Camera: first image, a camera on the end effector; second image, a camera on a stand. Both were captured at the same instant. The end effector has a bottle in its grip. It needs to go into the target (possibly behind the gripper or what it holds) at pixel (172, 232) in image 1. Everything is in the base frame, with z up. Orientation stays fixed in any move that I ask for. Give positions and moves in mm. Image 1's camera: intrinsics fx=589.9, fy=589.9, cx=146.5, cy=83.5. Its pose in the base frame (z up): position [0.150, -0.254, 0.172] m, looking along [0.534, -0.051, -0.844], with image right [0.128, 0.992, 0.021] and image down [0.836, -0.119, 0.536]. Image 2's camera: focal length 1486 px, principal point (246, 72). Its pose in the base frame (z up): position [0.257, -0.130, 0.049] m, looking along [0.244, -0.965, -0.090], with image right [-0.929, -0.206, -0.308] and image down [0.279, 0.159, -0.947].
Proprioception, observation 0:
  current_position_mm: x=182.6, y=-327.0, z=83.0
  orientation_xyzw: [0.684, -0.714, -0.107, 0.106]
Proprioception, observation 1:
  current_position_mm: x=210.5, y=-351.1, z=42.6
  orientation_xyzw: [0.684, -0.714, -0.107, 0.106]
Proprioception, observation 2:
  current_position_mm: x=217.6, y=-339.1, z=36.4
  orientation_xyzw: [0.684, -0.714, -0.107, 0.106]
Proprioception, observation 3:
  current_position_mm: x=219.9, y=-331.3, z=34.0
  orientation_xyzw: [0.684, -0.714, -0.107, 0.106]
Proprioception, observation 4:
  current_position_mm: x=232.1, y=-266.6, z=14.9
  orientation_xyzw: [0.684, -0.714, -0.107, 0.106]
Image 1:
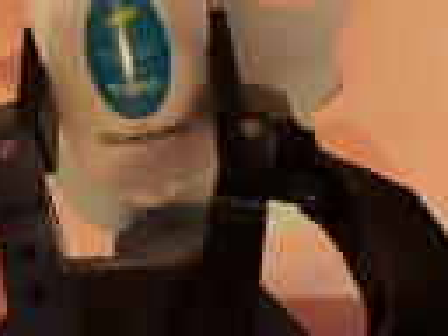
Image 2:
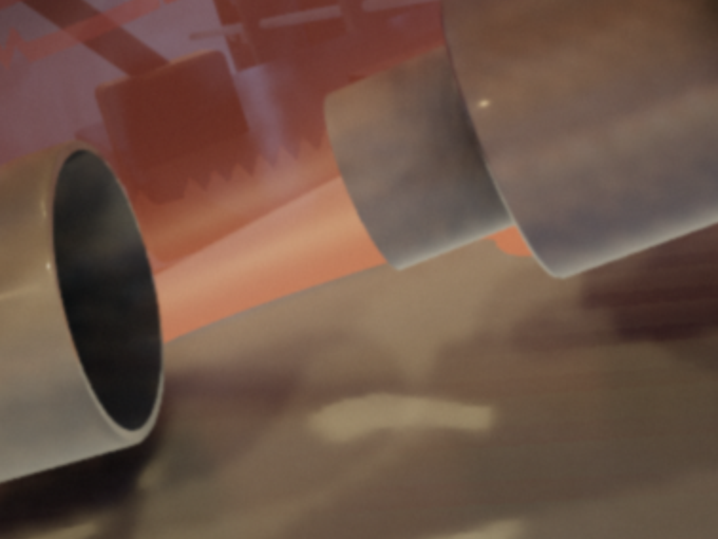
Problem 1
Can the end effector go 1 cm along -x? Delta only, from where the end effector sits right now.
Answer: x=-10.0, y=0.0, z=0.0

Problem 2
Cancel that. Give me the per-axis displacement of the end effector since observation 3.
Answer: x=12.2, y=64.7, z=-19.1
